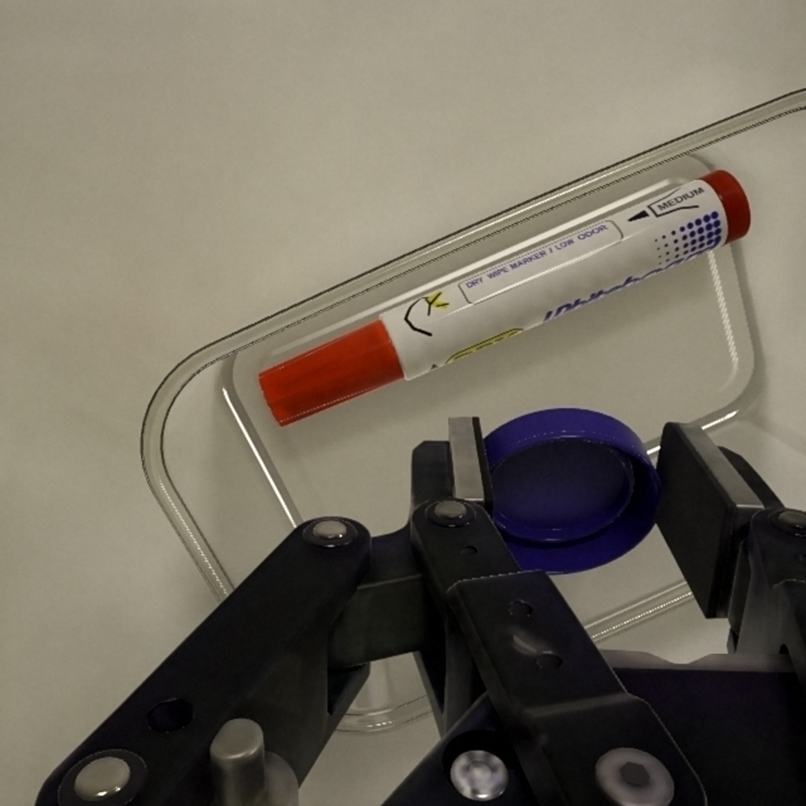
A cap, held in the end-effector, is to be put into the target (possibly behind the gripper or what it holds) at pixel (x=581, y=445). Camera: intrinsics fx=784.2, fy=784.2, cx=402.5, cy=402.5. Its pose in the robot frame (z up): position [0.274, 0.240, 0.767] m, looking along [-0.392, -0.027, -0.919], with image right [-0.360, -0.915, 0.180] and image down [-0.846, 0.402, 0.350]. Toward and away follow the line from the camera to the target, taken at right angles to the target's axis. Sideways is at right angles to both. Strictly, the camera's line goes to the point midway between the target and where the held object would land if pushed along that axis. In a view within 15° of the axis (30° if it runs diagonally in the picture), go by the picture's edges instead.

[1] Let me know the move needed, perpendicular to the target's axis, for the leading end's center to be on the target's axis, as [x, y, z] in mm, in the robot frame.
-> [0.4, -9.8, 0.0]
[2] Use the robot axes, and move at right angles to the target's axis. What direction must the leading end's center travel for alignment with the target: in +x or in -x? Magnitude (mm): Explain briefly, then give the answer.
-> Move right ≈ 9.3 mm, along [0.34, -0.94, 0.00]
Move away from the camera ≈ 2.9 mm, along [-0.94, -0.34, 0.00]
x: 9.3 × 0.34 + 2.9 × -0.94 = 0.4 mm
=> +x, 0.4 mm
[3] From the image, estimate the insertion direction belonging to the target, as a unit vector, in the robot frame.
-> [0.00, 0.00, -1.00]
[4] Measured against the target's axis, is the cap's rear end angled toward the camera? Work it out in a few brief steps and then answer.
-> Leading end at (554, 479)
10 mm back along its center line: (561, 513)
If it were straight, that would be at (572, 500)
The difference has a component of 4.7 px away from the camera
At about 4.02 px/mm, that's 4.7 / 4.02 = 1.2 mm
Its rear end leans asin(1.2 / 10) = 7° that way, so its leading end points toward the camera
=> No
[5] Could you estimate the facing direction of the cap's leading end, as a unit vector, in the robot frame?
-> [0.22, -0.27, -0.94]
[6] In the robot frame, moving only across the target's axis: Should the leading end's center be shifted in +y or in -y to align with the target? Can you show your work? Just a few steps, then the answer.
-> Move right ≈ 9.3 mm, along [0.34, -0.94, 0.00]
Move away from the camera ≈ 2.9 mm, along [-0.94, -0.34, 0.00]
y: 9.3 × -0.94 + 2.9 × -0.34 = -9.7 mm
=> -y
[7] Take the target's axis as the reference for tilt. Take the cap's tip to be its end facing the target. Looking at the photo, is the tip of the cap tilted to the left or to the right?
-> To the right.
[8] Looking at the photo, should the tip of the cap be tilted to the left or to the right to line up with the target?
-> To the left.
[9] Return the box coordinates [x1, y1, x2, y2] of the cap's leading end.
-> [462, 407, 649, 541]
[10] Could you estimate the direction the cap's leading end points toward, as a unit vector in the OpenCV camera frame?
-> [0.00, -0.62, 0.78]
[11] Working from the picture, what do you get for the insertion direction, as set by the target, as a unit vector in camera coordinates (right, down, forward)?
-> [-0.18, -0.35, 0.92]
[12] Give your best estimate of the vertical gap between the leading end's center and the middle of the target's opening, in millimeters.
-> 7.6 mm
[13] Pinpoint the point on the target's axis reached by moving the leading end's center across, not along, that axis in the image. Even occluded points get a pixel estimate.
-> (594, 459)
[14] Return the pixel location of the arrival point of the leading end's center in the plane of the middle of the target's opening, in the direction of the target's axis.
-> (542, 464)
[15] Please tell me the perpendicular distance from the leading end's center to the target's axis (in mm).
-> 9.8 mm
